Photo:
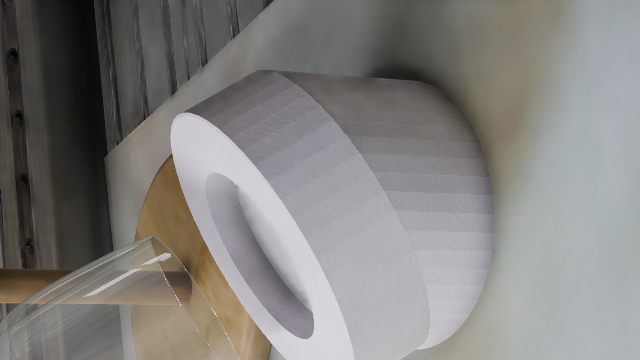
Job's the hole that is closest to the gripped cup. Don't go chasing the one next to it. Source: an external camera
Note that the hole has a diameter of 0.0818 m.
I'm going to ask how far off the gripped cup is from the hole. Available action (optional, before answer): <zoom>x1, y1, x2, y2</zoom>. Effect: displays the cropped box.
<zoom>0, 40, 320, 360</zoom>
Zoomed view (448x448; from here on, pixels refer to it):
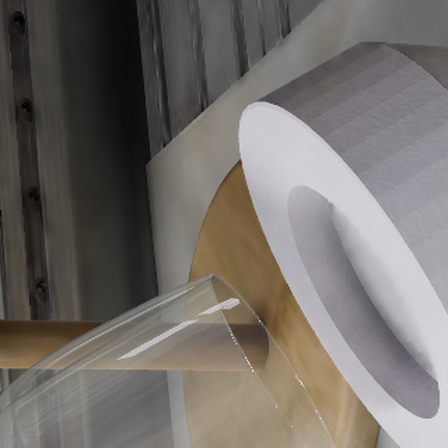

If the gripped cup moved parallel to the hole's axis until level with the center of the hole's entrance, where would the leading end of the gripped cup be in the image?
(360, 321)

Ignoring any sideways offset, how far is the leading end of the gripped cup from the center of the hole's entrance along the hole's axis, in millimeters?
31.5 mm

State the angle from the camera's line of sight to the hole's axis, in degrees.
74.3

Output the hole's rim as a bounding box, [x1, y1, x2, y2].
[287, 185, 439, 418]

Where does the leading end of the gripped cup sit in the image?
(275, 373)

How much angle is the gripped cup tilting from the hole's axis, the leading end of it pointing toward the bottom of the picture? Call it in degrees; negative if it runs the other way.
-1.5

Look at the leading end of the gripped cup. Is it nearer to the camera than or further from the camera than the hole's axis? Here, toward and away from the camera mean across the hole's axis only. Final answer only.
further

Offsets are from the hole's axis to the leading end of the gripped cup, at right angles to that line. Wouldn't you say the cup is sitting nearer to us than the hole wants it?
No

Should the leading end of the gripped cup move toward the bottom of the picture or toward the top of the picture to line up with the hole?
up

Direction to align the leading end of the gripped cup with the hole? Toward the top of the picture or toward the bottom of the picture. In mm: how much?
4.7 mm up

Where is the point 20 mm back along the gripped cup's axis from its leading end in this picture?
(220, 408)

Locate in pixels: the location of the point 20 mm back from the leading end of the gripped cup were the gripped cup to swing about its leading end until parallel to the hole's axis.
(220, 406)

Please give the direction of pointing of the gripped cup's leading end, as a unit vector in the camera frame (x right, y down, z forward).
[0.82, -0.52, 0.23]

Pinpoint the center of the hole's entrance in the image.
(362, 302)

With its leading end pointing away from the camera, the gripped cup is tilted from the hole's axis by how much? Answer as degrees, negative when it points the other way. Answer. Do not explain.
-5.0

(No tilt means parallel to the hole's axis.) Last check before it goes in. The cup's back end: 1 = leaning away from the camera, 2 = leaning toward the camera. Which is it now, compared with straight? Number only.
1

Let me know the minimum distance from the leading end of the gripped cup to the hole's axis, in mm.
13.2
